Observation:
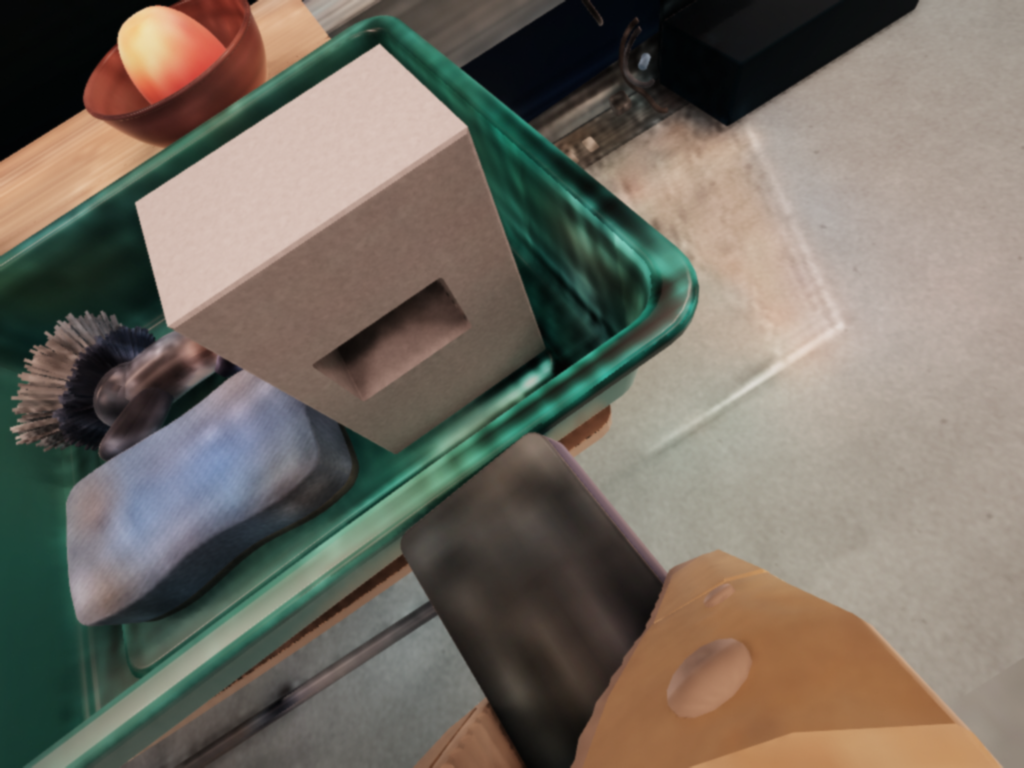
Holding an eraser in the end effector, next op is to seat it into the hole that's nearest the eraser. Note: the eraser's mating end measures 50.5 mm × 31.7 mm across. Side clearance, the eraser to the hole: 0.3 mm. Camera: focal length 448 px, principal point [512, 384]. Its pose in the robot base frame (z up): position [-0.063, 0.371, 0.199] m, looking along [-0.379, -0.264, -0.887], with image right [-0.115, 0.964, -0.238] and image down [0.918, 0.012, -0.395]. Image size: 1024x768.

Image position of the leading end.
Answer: [482, 483]
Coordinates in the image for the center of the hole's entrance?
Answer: [399, 344]
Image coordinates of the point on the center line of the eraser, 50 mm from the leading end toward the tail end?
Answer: [588, 639]
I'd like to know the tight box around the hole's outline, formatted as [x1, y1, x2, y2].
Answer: [310, 276, 472, 401]
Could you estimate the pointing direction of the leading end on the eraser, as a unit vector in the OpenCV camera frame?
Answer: [-0.58, -0.74, 0.34]
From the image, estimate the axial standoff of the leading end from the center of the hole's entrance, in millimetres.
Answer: 60 mm
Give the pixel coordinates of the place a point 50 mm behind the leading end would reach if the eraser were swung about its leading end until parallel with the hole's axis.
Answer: [582, 647]
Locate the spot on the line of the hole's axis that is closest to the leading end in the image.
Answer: [482, 480]
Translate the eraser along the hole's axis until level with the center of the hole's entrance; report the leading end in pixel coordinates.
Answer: [400, 348]
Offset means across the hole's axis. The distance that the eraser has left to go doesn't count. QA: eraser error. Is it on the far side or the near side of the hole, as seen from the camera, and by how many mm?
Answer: Far side, 3 mm
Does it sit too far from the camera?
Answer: Yes.
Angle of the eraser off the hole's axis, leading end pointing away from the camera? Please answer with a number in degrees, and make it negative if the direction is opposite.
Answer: -7
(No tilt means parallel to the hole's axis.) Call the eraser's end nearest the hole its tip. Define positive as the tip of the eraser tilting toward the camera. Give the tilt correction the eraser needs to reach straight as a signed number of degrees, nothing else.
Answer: -7
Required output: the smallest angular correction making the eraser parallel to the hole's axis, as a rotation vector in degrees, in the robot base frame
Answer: [5, -6, -2]
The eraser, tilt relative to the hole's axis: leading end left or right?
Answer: Left
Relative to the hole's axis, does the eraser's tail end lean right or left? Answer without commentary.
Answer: Right
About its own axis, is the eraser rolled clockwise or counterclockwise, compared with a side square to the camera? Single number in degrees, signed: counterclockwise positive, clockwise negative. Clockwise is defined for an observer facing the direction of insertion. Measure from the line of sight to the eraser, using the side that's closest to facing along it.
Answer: 17
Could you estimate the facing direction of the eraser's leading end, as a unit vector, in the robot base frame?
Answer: [-0.74, -0.66, 0.13]
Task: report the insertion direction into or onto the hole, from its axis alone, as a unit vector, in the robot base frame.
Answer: [-0.77, -0.64, 0.00]
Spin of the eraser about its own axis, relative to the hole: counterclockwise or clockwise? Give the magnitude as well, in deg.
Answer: Counterclockwise, 9 degrees
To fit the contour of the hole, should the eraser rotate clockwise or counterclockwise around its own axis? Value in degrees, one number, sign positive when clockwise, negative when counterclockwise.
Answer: 9
